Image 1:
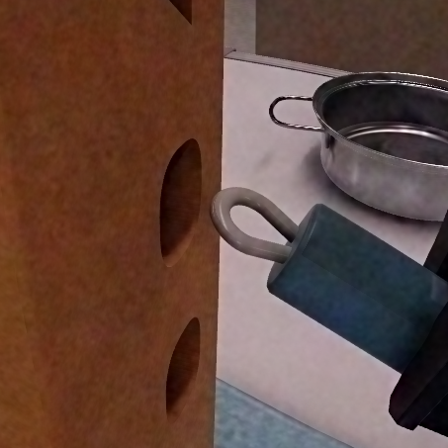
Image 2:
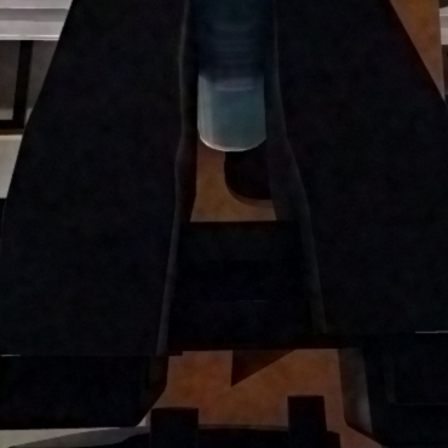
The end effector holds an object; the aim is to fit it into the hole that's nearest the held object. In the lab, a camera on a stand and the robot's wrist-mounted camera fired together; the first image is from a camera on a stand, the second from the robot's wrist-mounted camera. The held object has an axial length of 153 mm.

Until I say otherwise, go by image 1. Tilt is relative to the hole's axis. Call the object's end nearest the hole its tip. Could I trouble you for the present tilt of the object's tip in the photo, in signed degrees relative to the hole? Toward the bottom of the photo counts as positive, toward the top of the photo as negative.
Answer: -21.9°
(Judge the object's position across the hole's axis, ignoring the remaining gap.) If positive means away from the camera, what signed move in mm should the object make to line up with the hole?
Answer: -6.4 mm
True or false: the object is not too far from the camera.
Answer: False
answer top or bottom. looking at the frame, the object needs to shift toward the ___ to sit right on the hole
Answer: bottom
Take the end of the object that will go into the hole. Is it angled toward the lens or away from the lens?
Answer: Toward the lens
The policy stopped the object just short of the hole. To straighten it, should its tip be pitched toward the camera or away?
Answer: Its tip should be pitched away from the camera.
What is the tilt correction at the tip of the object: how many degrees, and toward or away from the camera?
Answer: 15.2° away from the camera
